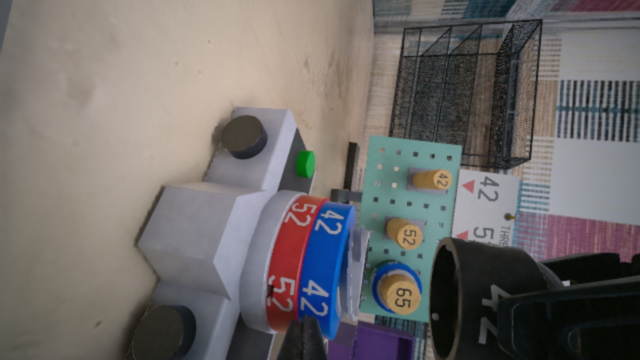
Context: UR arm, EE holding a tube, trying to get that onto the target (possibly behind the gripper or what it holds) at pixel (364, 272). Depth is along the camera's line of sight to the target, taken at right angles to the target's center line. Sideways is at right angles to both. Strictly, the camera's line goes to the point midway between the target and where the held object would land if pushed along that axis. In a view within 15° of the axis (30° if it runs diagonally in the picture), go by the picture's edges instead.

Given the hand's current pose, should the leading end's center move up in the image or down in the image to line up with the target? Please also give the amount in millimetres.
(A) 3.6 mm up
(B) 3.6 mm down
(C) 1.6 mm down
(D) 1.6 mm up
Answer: A
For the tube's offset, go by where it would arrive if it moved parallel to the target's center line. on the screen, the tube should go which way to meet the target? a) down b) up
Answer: b
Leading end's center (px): [441, 297]
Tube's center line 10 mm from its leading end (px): [467, 302]
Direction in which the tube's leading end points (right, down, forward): [-0.97, -0.12, 0.23]
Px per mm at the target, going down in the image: 2.3
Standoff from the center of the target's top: 32.2 mm
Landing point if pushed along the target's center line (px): [362, 280]
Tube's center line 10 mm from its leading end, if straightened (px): [467, 303]
